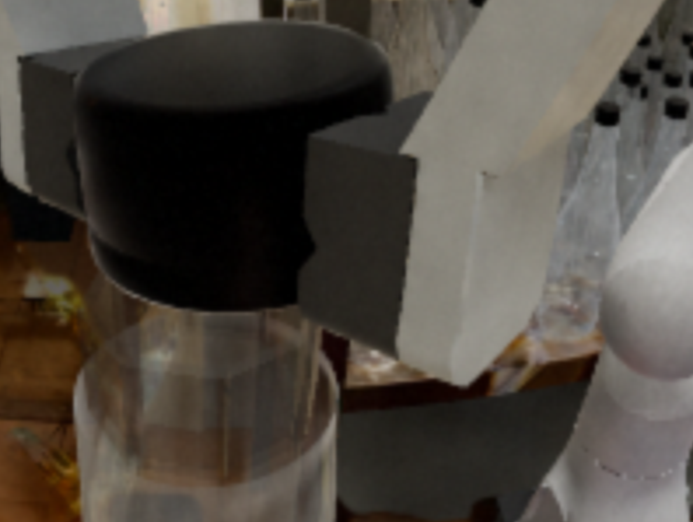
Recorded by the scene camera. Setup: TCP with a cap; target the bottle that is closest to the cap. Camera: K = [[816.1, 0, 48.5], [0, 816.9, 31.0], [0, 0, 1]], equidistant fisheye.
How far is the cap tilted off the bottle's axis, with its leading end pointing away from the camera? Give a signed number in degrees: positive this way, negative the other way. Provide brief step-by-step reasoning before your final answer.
If it were straight, the cap would be seen about 57° from end-on
It's seen about 61° from end-on
Its top leans 61 - 57 = 4° further from the camera, so its leading end points nearer to the camera
Answer: -4

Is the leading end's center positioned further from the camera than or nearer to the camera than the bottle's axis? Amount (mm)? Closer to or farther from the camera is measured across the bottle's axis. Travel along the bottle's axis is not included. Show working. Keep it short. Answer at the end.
Leading end at (242, 228), bottle at (203, 295)
Gap along the axis ≈ 4.5 mm
Pushed straight on, it lands at (241, 265)
Its miss has a component of 28.8 px further from the camera
Scale that way ≈ 5.92 px/mm
Offset = 28.8 / 5.92 = 4.9 mm
Answer: Further, 4.9 mm

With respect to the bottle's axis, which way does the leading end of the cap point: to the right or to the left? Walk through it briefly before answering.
Leading end at (242, 228)
10 mm back along its center line: (235, 135)
If it were straight, that would be at (241, 138)
The difference has a component of 4.9 px to the left
At about 10.64 px/mm, that's 4.9 / 10.64 = 0.5 mm
Its top leans asin(0.5 / 10) = 3° that way, so its leading end points to the right
Answer: Right

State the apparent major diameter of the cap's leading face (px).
301 px

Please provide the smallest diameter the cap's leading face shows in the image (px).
149 px

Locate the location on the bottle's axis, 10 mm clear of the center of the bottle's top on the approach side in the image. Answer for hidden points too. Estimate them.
(200, 207)

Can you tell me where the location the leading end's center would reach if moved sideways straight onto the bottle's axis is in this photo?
(202, 257)

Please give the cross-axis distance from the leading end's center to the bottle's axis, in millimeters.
6.2 mm
